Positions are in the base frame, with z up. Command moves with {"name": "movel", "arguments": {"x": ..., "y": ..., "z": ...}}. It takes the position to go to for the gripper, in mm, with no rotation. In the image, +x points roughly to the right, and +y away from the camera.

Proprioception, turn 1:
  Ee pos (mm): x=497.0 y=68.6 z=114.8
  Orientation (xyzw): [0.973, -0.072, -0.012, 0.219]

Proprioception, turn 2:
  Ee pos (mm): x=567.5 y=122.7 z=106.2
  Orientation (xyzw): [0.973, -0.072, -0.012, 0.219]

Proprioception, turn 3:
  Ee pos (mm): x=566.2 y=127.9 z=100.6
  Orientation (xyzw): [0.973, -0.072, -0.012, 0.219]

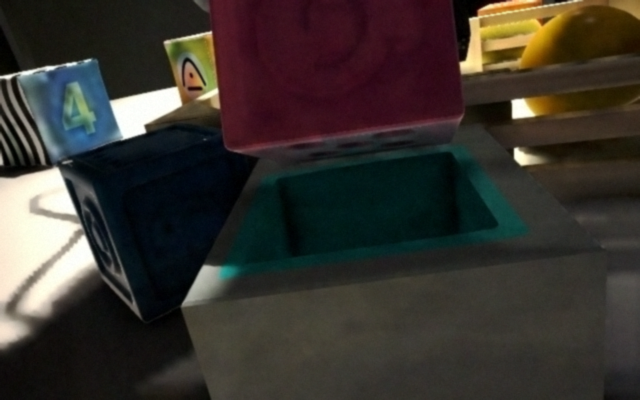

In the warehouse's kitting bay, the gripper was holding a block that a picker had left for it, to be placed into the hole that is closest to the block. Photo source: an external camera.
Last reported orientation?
[0.973, -0.072, -0.012, 0.219]

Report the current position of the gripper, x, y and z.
x=566.2 y=127.9 z=100.6

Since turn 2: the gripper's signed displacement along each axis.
x=-1.3 y=5.2 z=-5.6

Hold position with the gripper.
{"name": "movel", "arguments": {"x": 566.2, "y": 127.9, "z": 100.6}}

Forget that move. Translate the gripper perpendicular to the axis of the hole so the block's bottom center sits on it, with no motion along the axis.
{"name": "movel", "arguments": {"x": 566.4, "y": 127.7, "z": 100.6}}
